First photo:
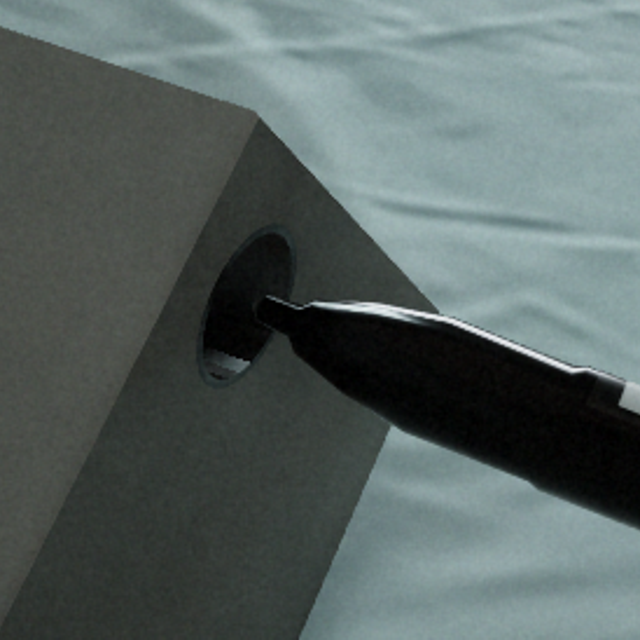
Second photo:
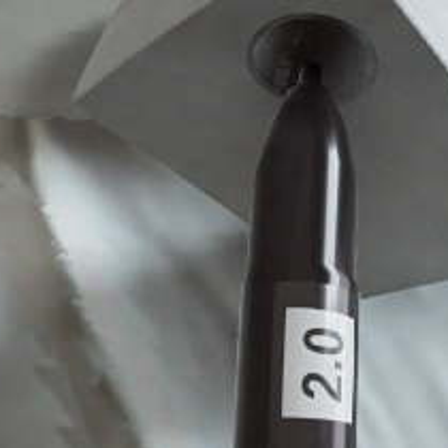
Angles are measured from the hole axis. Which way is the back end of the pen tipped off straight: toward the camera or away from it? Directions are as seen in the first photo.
The back end is tipped away from the camera.

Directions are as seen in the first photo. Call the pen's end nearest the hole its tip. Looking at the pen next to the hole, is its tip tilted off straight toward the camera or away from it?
Its tip is tilted off toward the camera.

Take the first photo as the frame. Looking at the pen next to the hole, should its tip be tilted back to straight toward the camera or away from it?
Its tip should be tilted back away from the camera.

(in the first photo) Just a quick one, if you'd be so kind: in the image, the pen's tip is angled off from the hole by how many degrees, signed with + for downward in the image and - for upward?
-2°
